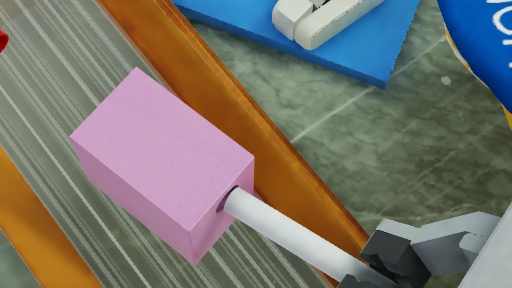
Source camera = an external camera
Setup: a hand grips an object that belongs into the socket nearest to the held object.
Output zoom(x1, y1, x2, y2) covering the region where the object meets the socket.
zoom(180, 150, 300, 270)
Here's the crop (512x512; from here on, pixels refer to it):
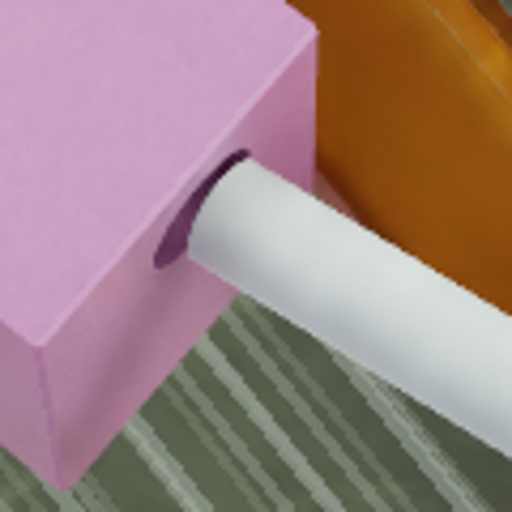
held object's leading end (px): x=222, y=210
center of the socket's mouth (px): x=201, y=208
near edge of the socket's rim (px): x=188, y=198
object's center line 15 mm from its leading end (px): x=371, y=301
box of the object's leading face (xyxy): [187, 159, 256, 260]
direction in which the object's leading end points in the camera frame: [-0.81, -0.48, 0.33]
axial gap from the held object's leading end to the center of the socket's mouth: 1.7 mm
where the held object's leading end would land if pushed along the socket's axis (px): x=205, y=197
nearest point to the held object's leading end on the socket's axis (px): x=217, y=221
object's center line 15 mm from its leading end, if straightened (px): x=364, y=320
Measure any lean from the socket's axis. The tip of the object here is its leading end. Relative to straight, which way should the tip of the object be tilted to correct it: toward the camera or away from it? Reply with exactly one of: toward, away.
toward
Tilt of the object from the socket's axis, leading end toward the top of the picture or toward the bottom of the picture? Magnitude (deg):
6.0° down
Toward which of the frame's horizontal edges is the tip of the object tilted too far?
Toward the bottom edge
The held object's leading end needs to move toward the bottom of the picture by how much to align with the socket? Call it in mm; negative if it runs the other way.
0.9
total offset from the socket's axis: 1.6 mm
